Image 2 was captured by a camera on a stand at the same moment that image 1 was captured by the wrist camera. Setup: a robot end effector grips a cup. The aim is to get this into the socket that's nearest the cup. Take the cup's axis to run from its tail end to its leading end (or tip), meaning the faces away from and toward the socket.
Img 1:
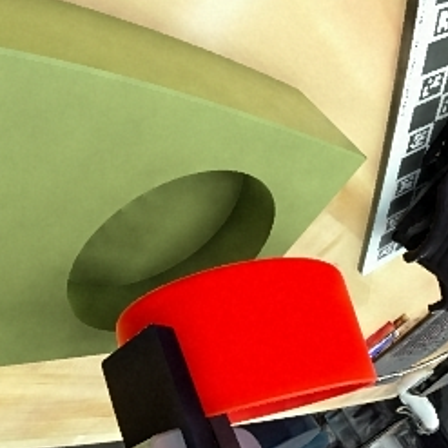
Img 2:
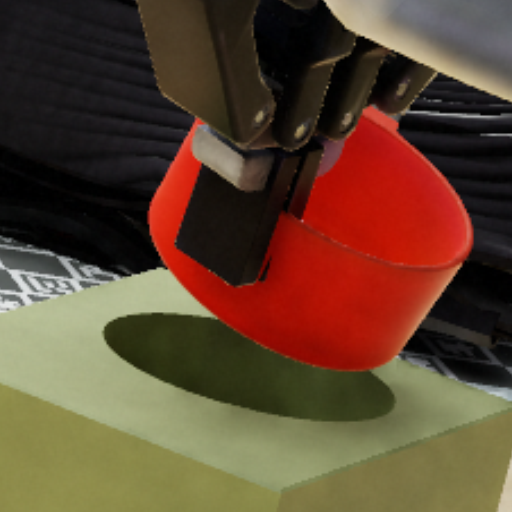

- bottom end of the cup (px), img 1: [229, 301]
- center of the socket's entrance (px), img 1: [176, 260]
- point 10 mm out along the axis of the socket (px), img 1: [190, 284]
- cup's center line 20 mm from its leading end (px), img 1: [244, 364]
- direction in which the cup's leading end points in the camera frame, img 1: [-0.22, -0.94, 0.25]
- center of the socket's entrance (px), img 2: [249, 366]
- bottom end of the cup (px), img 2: [272, 282]
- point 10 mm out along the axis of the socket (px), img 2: [259, 327]
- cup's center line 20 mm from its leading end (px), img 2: [311, 219]
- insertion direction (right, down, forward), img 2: [-0.23, 0.94, 0.26]
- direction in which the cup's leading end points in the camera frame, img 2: [-0.46, 0.76, 0.46]
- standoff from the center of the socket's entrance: 19.7 mm
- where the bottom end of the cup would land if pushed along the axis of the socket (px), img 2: [253, 357]
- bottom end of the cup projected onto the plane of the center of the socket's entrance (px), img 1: [199, 254]

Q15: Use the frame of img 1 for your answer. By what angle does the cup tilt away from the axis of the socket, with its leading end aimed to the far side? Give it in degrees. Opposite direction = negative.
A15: -9

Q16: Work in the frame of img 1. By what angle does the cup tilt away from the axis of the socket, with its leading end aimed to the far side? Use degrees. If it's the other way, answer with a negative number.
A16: -9

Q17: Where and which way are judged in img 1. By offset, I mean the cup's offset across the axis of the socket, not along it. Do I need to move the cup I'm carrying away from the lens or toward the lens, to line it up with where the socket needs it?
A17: I need to move it toward the lens.

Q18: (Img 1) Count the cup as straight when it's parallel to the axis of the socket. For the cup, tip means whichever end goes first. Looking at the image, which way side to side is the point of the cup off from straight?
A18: Right

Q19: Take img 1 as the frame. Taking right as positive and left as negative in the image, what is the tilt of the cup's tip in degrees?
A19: 18°

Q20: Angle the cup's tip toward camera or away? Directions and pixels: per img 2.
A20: toward

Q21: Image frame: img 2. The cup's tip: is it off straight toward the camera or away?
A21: Away, by 12°.
